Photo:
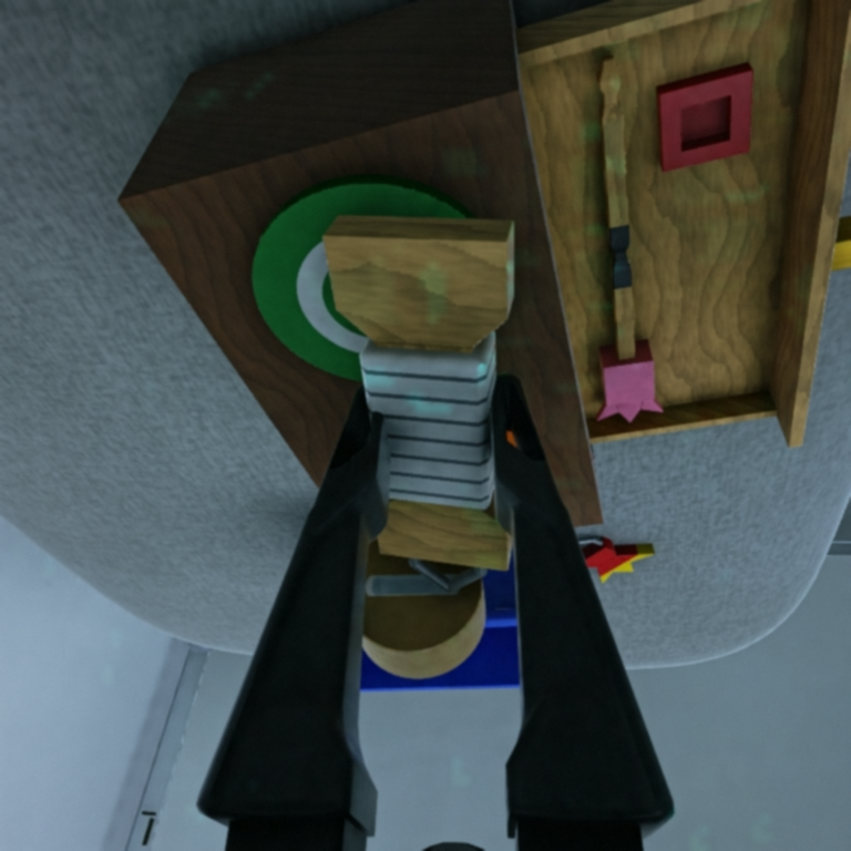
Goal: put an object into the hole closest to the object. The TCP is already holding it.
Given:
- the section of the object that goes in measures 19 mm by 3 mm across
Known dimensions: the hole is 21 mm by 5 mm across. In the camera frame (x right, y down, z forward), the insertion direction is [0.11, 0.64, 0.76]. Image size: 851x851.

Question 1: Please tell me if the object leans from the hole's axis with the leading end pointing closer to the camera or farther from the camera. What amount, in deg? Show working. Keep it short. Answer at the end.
Leading end at (449, 590)
50 mm back along its center line: (436, 439)
If it were straight, that would be at (427, 470)
The difference has a component of 31.0 px farther from the camera
At about 3.98 px/mm, that's 31.0 / 3.98 = 7.8 mm
Its back end leans asin(7.8 / 50) = 9° that way, so its leading end points closer to the camera
Answer: 9° closer
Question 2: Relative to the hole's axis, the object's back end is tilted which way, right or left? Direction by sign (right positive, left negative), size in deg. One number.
+4
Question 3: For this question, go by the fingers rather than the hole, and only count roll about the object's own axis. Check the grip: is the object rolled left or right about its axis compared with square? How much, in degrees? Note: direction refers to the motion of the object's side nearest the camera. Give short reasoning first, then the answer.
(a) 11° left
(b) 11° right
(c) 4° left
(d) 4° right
Across its leading end, its midline runs from (441, 588) to (458, 591)
Square in the fingers, that would run from (441, 590) to (458, 589)
So it's rolled about 11° left
Answer: a
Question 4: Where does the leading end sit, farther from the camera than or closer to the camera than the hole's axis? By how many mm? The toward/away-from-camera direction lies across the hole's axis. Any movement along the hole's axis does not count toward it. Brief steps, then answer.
Leading end at (449, 590), hole at (412, 584)
Gap along the axis ≈ 1.4 mm
Pushed straight in, it lands at (450, 592)
Its miss has a component of 16.3 px closer to the camera
Scale that way ≈ 3.62 px/mm
Offset = 16.3 / 3.62 = 4.5 mm
Answer: 4.5 mm closer
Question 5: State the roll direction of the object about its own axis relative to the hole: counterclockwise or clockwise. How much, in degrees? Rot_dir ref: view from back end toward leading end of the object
10° clockwise
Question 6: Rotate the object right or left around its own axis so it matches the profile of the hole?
Right
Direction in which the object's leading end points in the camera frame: [0.08, 0.76, 0.65]
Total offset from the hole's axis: 9.8 mm
